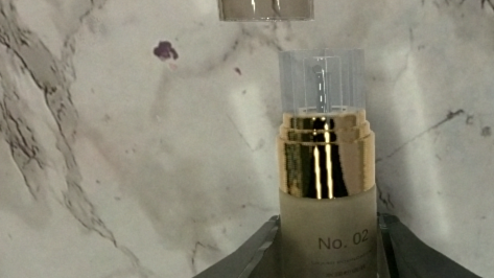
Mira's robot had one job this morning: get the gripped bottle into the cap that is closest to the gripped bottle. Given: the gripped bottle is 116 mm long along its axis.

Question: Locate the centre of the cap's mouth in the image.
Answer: [267, 20]

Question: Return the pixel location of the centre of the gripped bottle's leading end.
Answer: [321, 49]

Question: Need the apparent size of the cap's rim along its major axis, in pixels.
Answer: 89

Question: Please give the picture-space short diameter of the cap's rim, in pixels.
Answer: 2

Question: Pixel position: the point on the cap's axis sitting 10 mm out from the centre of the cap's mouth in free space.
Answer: [269, 50]

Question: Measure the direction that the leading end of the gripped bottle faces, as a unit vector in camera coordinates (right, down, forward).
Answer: [-0.03, -0.97, -0.22]

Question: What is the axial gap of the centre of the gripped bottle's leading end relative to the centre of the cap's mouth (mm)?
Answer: 9.5

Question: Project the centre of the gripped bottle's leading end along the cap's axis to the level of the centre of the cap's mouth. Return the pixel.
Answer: [320, 18]

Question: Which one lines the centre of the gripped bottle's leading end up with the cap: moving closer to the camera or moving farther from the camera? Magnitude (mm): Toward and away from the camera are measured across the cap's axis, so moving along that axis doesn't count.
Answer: Unclear from this view: probably between 1.0 mm farther and 24.0 mm farther. A closer look or another angle would help.

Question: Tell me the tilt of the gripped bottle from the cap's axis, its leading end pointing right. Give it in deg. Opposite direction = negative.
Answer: -0.4

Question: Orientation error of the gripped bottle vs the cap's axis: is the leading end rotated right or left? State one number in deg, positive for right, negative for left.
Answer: -0.4

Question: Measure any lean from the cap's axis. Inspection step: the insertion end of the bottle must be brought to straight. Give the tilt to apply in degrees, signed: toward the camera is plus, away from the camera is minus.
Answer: 4.6°

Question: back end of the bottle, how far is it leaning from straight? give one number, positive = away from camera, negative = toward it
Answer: -4.6°

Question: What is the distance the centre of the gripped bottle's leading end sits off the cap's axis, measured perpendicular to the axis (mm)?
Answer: 24.0
